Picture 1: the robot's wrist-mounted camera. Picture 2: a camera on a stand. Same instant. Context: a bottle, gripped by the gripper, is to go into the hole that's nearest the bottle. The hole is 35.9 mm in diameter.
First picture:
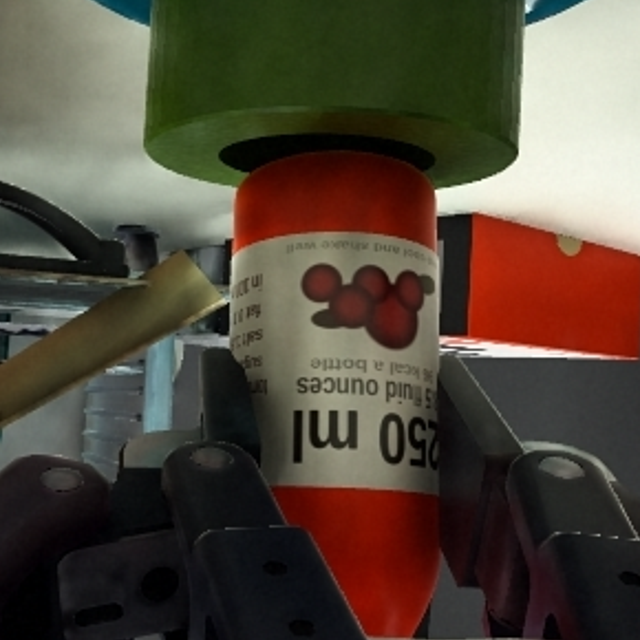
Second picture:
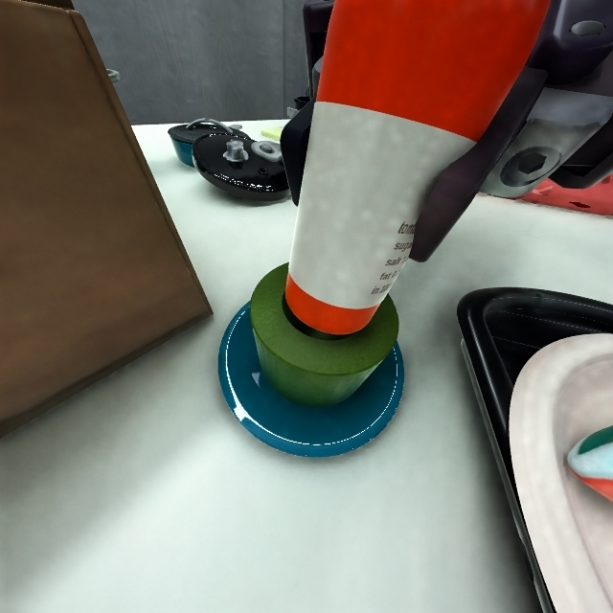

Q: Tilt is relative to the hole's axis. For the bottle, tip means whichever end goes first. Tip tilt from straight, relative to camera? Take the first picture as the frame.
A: 10° away from the camera.
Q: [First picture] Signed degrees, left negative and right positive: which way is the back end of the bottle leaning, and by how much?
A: +2°
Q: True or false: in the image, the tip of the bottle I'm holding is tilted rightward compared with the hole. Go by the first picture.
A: False
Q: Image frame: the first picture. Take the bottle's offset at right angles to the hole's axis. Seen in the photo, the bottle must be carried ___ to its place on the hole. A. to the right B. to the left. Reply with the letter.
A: B
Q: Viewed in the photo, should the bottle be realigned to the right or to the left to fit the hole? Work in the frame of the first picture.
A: Left
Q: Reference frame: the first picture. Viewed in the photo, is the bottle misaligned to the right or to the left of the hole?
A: Right
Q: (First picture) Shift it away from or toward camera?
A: Toward
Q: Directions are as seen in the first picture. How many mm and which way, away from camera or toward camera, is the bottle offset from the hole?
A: 3.4 mm away from the camera.
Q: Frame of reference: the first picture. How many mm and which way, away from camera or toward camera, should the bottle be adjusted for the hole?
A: 3.4 mm toward the camera.
